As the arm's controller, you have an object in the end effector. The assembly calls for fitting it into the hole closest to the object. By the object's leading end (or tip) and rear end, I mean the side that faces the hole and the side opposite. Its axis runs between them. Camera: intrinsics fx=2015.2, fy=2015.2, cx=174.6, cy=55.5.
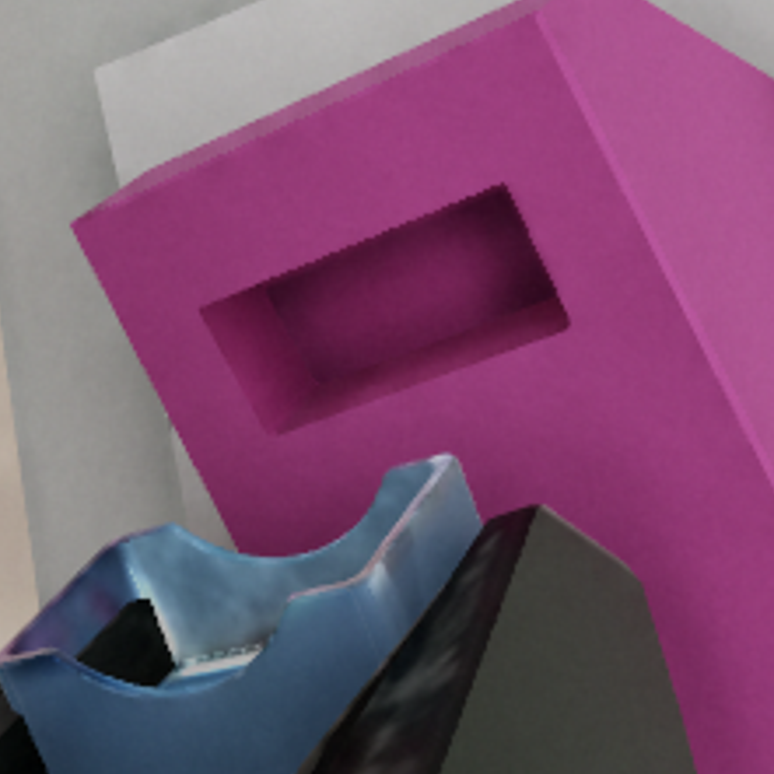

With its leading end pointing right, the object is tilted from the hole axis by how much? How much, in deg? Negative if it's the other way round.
0

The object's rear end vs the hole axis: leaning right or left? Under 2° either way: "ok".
ok

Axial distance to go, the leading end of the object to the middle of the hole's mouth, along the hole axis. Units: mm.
21.4 mm

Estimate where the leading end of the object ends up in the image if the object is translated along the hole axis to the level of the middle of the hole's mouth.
(425, 417)

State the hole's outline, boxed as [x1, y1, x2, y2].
[197, 182, 578, 440]

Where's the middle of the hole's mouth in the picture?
(379, 317)

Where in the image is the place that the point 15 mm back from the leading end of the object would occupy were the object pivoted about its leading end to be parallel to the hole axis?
(203, 706)

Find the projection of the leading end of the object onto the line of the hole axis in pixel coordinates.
(256, 451)

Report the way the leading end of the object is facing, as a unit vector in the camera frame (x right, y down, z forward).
[0.42, -0.24, 0.88]

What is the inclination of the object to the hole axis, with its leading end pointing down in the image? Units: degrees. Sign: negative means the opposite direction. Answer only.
0

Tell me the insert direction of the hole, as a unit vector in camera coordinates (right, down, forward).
[0.42, -0.24, 0.88]

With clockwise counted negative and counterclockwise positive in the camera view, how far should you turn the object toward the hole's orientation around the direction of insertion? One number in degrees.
+4°

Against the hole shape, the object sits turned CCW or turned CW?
CW

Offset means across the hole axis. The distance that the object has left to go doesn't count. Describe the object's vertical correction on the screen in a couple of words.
Move it up

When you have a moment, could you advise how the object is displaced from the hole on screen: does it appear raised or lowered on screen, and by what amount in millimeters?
Lowered, 6.5 mm

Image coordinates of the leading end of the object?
(310, 567)

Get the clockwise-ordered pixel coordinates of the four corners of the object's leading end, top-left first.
(112, 536), (462, 447), (527, 602), (173, 675)
